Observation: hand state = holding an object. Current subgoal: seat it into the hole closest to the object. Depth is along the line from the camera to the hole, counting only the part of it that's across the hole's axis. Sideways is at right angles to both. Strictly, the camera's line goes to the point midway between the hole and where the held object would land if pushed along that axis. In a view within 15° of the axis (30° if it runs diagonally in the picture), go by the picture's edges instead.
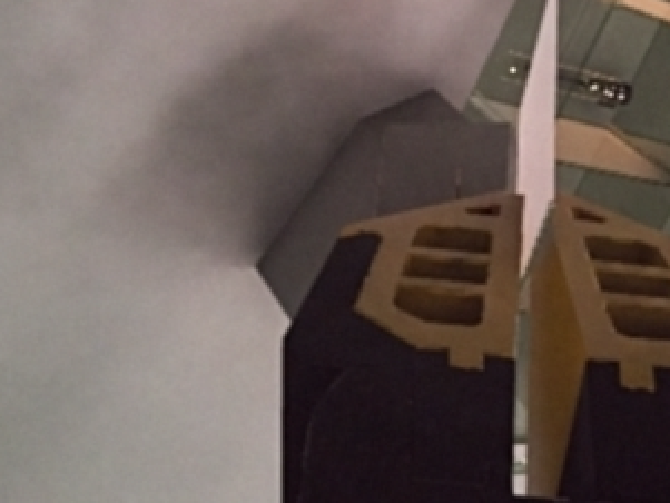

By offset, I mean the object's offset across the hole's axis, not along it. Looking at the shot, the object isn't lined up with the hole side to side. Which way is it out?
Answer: Right

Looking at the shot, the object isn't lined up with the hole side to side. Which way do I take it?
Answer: Left

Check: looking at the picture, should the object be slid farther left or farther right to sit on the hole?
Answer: Farther left

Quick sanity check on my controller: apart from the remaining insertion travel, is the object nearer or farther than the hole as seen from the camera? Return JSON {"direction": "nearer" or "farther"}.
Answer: {"direction": "nearer"}

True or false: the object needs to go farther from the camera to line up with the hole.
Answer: True

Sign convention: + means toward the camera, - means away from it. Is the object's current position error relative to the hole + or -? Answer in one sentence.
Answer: The error is +.

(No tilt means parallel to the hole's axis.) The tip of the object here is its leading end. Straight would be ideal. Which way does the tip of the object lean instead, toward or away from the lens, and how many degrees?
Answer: Away from the lens, 7°

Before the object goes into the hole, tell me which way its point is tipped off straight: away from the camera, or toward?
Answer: Away

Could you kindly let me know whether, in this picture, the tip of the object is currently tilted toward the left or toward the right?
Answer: The tip is tilted toward the left.

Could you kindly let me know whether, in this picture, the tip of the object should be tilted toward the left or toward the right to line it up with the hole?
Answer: The tip should be tilted toward the right.

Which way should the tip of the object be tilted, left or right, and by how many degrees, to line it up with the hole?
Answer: Right, 10 degrees
